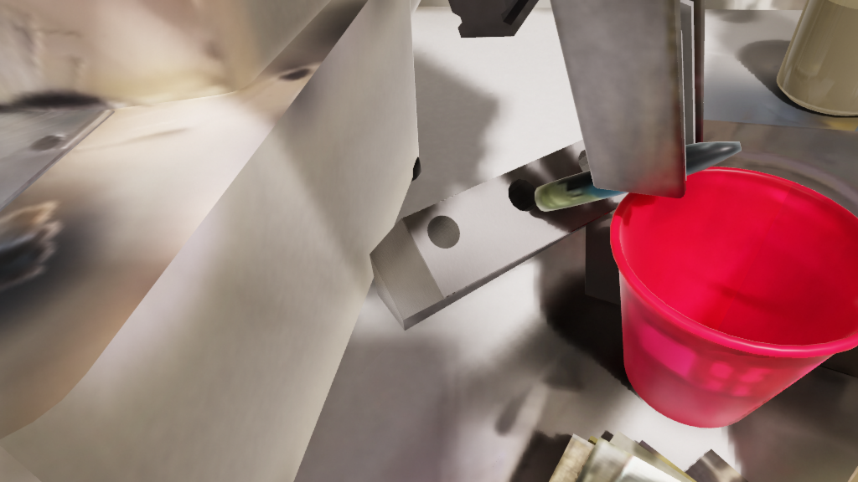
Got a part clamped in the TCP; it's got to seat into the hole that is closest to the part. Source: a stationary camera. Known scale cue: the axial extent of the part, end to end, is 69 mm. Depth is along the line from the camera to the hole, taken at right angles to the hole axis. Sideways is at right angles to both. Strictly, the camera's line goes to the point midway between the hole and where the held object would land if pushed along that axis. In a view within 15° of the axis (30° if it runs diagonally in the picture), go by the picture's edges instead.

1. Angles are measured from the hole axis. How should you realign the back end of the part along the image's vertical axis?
Tilt it up
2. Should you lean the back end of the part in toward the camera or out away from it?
toward
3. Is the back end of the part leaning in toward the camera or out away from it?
away
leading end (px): (543, 198)
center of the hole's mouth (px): (523, 195)
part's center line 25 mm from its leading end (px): (599, 183)
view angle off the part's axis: 49°
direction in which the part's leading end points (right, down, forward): [-0.58, 0.14, 0.80]
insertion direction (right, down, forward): [-0.32, 0.27, 0.91]
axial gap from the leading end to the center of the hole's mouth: 8.6 mm
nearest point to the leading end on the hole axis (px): (534, 187)
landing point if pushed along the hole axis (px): (531, 206)
